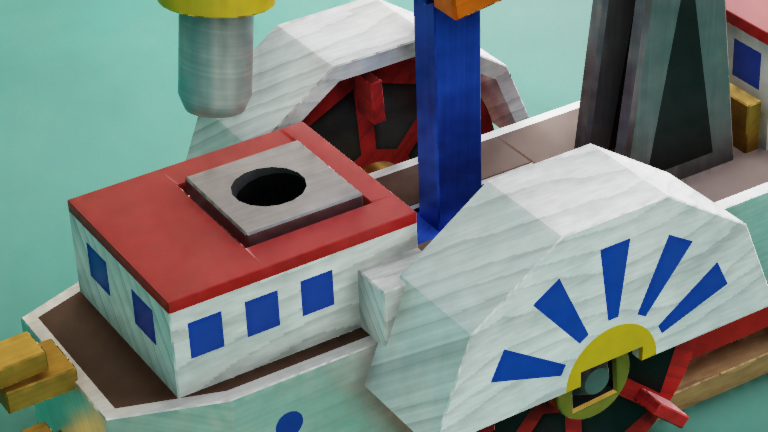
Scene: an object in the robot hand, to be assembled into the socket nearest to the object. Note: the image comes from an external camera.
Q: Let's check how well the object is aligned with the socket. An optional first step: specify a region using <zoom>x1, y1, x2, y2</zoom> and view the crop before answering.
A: <zoom>60, 0, 450, 390</zoom>
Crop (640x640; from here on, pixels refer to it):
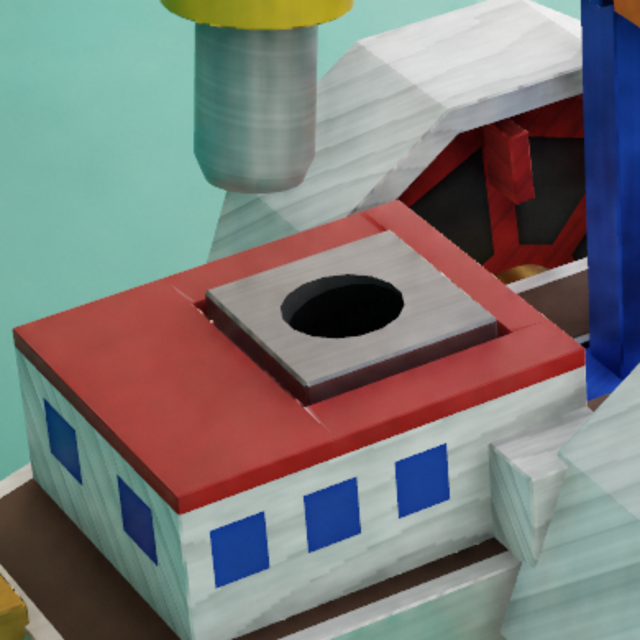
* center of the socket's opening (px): (342, 306)
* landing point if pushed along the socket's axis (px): (267, 322)
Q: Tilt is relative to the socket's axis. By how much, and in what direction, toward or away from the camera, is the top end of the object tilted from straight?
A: 9° away from the camera
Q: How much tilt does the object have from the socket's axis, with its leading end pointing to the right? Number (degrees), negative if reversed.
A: -6
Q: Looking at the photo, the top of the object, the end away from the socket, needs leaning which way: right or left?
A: left
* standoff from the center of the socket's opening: 20 mm
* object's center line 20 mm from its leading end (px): (256, 10)
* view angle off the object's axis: 70°
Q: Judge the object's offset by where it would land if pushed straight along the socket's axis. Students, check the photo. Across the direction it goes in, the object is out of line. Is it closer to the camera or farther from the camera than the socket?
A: Closer
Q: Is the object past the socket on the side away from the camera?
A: No
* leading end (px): (254, 176)
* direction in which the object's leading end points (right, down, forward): [-0.05, 0.92, 0.38]
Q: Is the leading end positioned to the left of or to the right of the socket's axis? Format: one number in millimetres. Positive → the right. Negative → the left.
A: -9
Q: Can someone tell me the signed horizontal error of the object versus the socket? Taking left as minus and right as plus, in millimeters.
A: -9 mm
